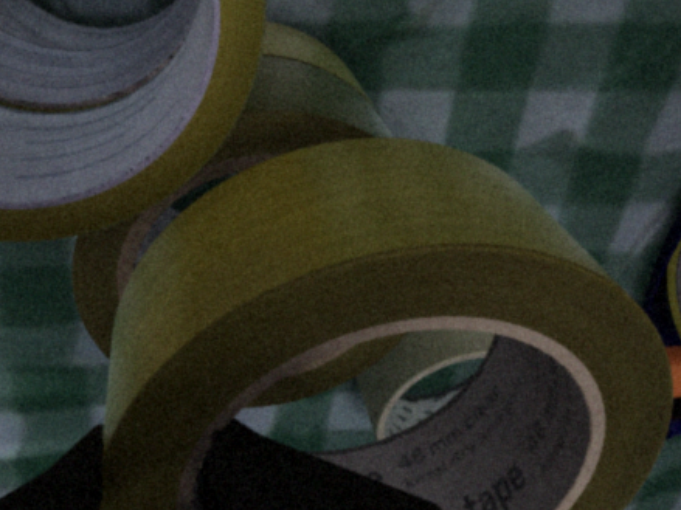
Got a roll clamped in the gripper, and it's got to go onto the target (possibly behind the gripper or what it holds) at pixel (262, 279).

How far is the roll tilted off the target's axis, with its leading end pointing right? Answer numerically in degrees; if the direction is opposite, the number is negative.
-1

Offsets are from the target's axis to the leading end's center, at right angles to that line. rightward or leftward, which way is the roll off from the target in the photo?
rightward

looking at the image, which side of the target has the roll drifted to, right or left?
right

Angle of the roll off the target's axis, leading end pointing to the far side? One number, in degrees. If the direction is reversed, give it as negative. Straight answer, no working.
1

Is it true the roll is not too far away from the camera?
Yes

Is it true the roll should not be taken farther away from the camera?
No

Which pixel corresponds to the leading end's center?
(346, 340)

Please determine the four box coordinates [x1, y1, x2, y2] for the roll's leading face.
[113, 137, 563, 492]

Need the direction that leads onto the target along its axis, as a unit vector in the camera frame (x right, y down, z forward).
[-0.12, -0.45, 0.88]

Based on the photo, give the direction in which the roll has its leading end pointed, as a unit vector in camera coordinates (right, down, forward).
[-0.14, -0.44, 0.89]

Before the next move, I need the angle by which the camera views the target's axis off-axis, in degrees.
40

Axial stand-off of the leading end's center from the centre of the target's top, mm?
33.1 mm

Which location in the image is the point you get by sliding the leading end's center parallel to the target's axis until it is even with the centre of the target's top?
(319, 258)

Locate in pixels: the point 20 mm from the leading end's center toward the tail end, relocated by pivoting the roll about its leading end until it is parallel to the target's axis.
(367, 406)
